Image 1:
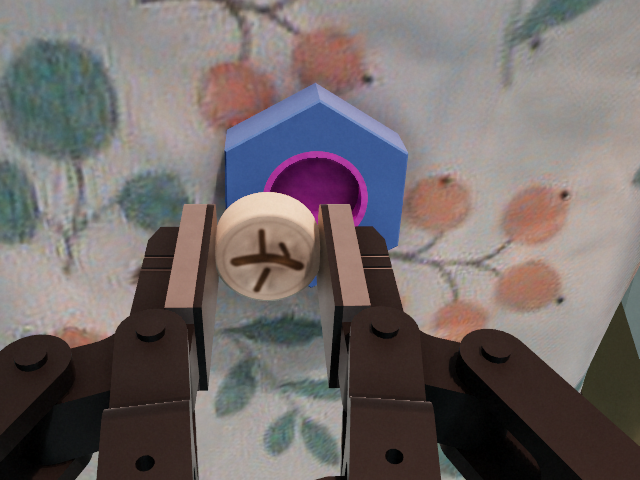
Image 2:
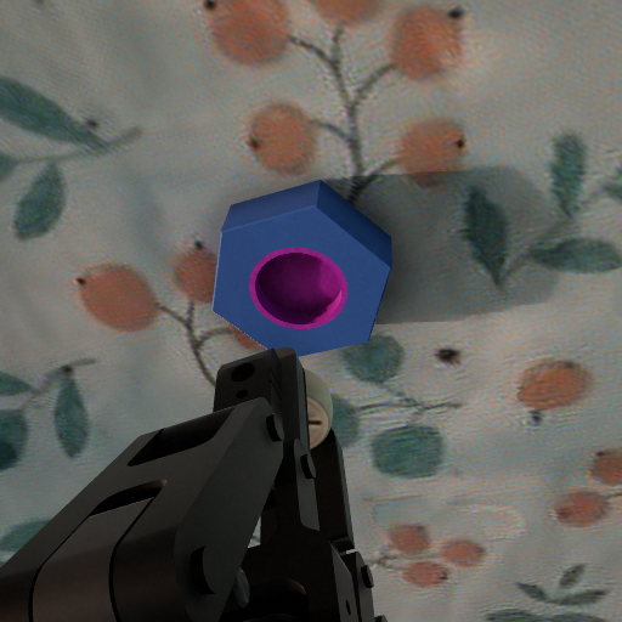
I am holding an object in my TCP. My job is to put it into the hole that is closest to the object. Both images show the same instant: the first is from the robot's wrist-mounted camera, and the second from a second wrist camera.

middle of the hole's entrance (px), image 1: [315, 201]
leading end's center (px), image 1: [267, 235]
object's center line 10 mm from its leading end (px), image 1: [267, 259]
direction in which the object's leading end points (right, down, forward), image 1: [-0.07, -0.54, 0.84]
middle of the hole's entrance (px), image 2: [298, 290]
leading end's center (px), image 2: [286, 397]
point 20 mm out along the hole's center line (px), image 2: [291, 330]
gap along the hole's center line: 31.5 mm
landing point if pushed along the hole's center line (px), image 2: [298, 328]
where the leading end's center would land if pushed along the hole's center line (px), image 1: [266, 183]

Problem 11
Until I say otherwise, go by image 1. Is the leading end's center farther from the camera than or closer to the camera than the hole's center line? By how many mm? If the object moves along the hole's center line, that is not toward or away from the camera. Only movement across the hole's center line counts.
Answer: 6.7 mm closer

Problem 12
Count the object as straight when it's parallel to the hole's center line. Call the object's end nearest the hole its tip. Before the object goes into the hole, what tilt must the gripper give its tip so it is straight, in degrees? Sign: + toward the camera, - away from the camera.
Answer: -5°

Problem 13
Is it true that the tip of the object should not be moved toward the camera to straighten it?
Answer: Yes

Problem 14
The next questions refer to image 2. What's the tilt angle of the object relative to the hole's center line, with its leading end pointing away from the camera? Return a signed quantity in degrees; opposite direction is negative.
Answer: 2
